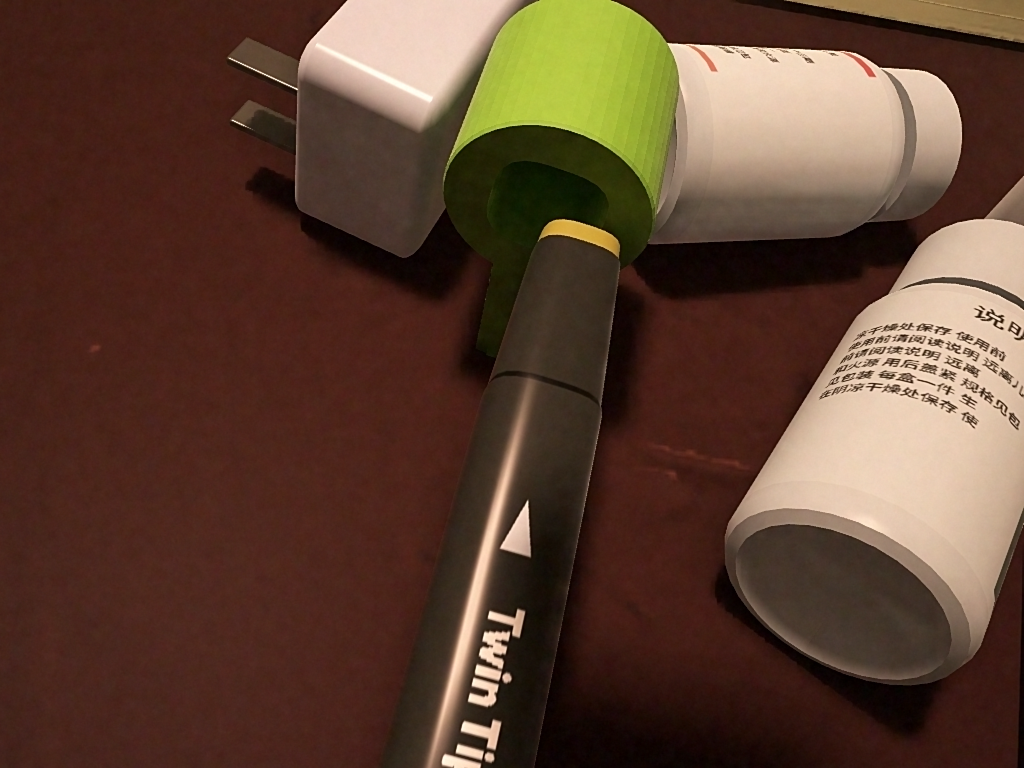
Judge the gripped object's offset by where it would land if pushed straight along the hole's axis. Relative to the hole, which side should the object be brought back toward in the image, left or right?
Left

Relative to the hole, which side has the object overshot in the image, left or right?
Right

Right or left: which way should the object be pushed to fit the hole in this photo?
It should be pushed to the left.

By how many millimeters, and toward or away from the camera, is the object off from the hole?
2.9 mm away from the camera.

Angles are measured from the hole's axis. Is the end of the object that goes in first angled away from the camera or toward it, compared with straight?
toward
